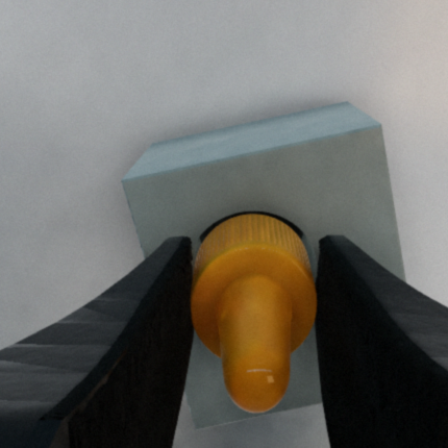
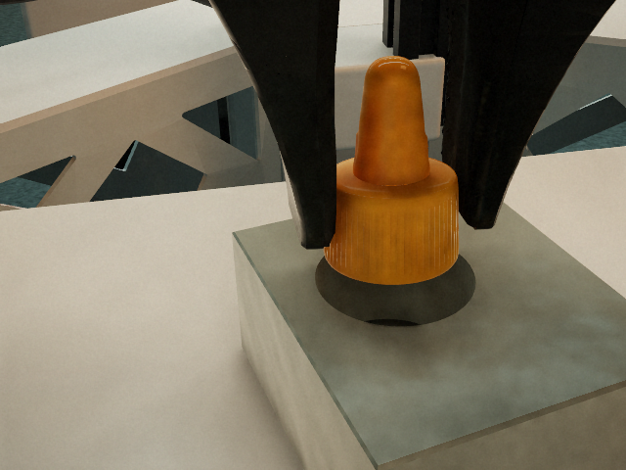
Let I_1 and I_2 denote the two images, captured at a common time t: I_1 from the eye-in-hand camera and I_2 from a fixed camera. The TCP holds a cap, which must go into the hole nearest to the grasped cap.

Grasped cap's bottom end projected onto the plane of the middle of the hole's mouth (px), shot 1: [252, 260]
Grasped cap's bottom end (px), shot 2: [390, 252]
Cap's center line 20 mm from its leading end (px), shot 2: [391, 173]
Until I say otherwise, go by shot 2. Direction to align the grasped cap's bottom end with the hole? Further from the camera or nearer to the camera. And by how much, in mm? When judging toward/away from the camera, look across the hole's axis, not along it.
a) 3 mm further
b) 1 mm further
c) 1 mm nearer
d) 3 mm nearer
d
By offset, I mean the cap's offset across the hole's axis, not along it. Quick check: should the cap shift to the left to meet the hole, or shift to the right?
It should shift to the right.
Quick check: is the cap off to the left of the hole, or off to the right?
It's off to the left.
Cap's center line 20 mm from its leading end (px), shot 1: [253, 308]
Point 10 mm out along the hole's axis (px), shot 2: [396, 239]
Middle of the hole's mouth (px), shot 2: [394, 275]
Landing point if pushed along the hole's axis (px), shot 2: [389, 267]
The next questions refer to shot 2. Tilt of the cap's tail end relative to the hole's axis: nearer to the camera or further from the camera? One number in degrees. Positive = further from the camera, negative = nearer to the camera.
+6
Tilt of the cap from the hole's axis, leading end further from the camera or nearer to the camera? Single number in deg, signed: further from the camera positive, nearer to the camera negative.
-6
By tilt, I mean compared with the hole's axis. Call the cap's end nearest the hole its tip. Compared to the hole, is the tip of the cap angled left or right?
Right.
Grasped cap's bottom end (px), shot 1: [252, 268]
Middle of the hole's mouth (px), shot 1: [252, 271]
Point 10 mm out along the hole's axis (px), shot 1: [253, 293]
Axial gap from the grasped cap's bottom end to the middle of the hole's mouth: 4 mm
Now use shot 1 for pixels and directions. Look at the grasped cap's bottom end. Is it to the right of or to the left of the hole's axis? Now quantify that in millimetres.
0 mm
